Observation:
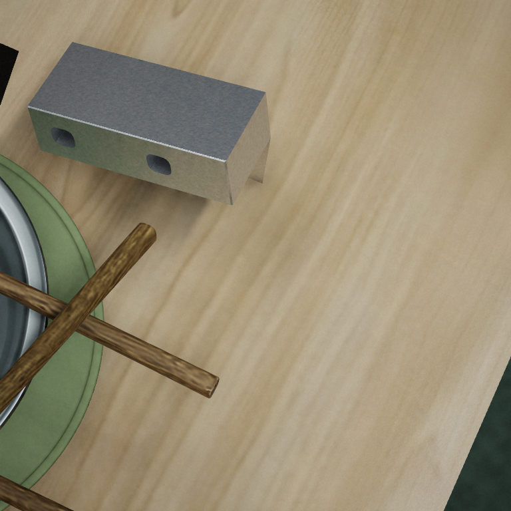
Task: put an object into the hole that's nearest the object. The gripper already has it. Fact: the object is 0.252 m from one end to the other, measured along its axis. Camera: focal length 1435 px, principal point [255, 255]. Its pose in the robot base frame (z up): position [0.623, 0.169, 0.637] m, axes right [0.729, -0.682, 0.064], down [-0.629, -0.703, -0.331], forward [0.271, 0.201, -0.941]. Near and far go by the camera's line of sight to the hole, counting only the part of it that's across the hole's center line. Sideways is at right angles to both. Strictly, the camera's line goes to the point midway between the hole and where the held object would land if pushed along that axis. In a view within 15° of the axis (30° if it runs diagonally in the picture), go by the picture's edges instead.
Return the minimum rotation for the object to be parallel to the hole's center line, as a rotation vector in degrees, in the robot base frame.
[4, -4, 8]
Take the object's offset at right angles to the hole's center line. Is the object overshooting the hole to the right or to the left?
right
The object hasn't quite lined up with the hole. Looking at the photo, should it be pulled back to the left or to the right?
It should be pulled back to the left.
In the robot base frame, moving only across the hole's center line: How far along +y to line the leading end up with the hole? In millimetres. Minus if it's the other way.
8
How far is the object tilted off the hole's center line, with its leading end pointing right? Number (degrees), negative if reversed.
9
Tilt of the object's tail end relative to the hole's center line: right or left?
Left
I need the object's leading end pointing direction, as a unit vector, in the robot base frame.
[0.93, 0.21, -0.30]
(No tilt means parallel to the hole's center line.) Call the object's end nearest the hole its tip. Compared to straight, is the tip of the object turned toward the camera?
No
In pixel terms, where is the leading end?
[148, 230]
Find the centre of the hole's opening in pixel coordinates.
[158, 164]
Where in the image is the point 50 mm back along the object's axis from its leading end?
[60, 329]
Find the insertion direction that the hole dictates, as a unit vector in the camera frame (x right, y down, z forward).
[0.40, -0.75, 0.53]
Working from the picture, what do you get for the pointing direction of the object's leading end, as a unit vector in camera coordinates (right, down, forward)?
[0.51, -0.63, 0.58]
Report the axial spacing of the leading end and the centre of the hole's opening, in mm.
26 mm
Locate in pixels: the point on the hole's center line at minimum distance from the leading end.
[125, 219]
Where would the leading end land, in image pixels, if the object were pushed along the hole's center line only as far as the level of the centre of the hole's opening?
[181, 175]
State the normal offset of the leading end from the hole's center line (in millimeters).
9 mm
